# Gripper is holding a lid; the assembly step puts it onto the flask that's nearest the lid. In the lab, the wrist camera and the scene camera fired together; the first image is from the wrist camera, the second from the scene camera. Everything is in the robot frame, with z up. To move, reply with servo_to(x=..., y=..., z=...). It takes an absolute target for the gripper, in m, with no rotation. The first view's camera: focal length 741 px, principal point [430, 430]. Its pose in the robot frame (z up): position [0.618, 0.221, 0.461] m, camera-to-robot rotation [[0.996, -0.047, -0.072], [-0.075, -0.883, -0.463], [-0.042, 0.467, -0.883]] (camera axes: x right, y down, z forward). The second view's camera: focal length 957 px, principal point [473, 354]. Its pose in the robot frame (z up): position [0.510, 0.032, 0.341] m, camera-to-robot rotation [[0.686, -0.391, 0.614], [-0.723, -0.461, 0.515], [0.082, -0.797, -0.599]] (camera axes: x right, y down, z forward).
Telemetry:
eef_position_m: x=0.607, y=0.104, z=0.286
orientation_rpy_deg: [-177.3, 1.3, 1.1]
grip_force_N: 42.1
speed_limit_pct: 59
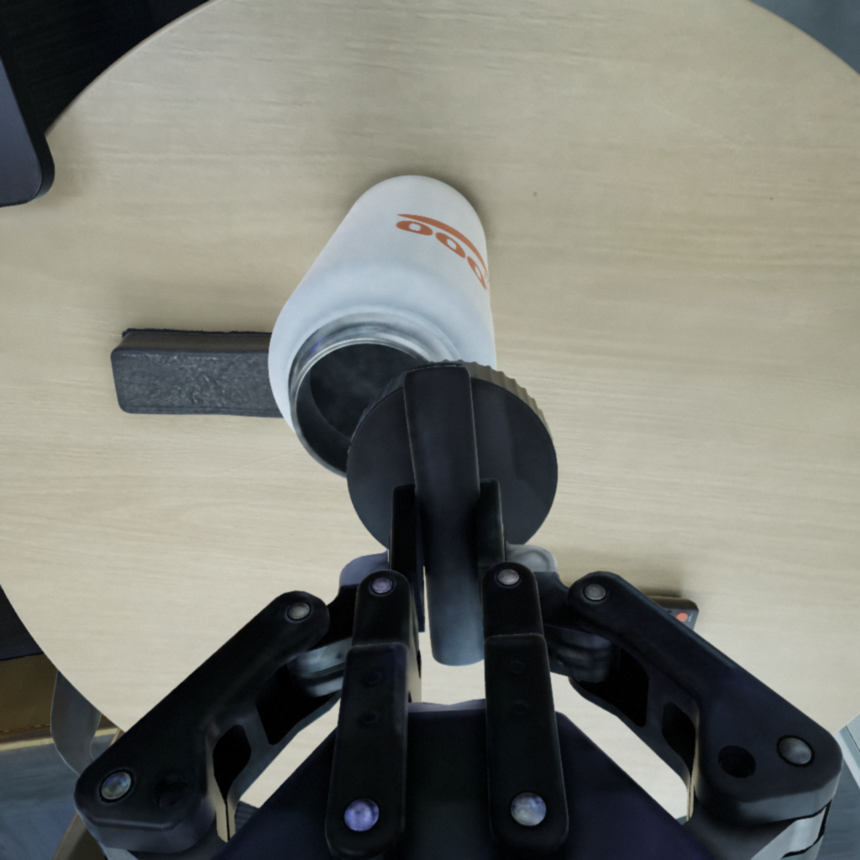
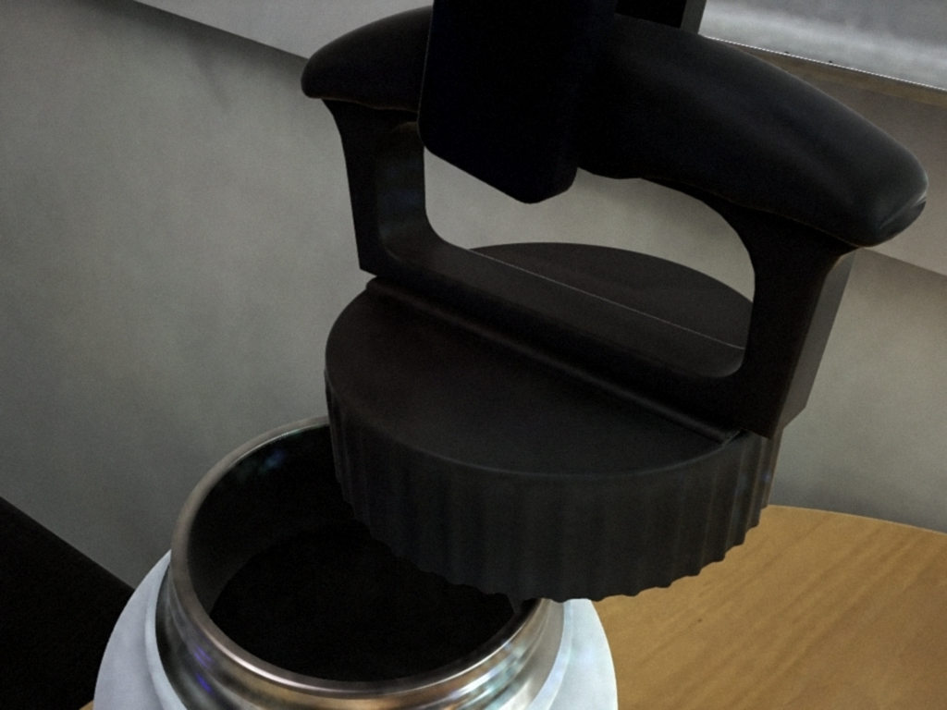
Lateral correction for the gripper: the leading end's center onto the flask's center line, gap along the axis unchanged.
servo_to(x=0.579, y=0.117, z=0.286)
